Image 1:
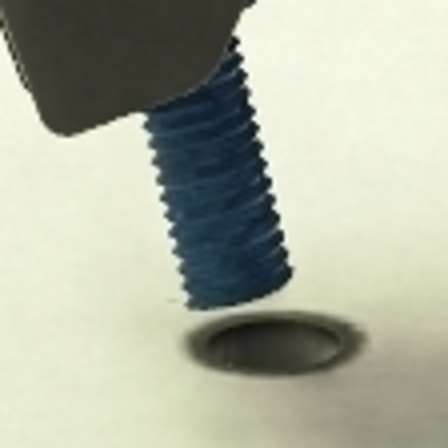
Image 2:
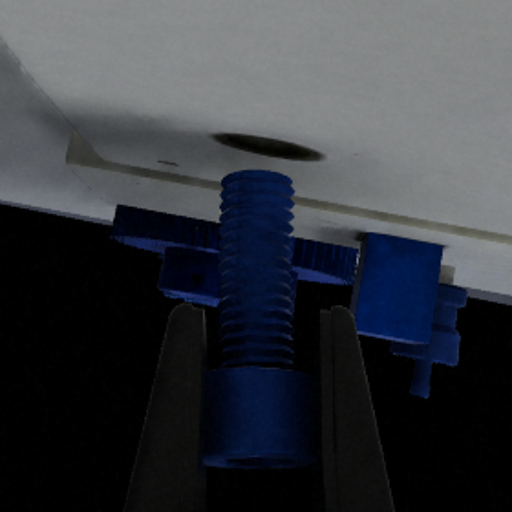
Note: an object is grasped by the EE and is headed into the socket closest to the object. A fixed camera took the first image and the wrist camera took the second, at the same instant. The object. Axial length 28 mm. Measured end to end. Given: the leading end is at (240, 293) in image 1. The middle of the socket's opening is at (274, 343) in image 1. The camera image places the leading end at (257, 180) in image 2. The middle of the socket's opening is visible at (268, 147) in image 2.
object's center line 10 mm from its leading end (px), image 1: (209, 156)
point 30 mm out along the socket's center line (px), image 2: (216, 435)
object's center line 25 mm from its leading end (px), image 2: (258, 429)
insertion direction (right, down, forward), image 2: [0.18, -0.94, 0.29]
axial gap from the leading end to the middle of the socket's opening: 4.1 mm
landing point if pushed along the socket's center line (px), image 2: (264, 143)
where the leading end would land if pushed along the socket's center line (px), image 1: (241, 348)
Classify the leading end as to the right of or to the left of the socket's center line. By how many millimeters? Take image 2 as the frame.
left, 0.5 mm
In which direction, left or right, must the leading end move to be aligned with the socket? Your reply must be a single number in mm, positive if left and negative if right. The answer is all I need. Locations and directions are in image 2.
-0.5
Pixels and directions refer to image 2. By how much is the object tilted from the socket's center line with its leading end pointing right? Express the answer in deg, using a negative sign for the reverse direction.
-10
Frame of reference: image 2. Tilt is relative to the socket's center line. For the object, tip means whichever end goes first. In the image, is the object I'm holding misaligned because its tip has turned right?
No
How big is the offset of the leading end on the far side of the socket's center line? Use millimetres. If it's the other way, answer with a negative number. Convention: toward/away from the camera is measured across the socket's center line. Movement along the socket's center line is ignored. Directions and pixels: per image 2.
-2.4
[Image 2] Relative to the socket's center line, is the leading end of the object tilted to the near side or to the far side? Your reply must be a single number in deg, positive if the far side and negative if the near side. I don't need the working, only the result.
11
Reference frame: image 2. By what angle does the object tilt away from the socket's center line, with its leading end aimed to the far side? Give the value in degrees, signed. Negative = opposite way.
11
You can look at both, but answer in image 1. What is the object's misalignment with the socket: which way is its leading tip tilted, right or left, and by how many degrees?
Right, 12 degrees
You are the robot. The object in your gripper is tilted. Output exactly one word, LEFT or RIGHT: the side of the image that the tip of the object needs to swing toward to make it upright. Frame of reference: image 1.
LEFT
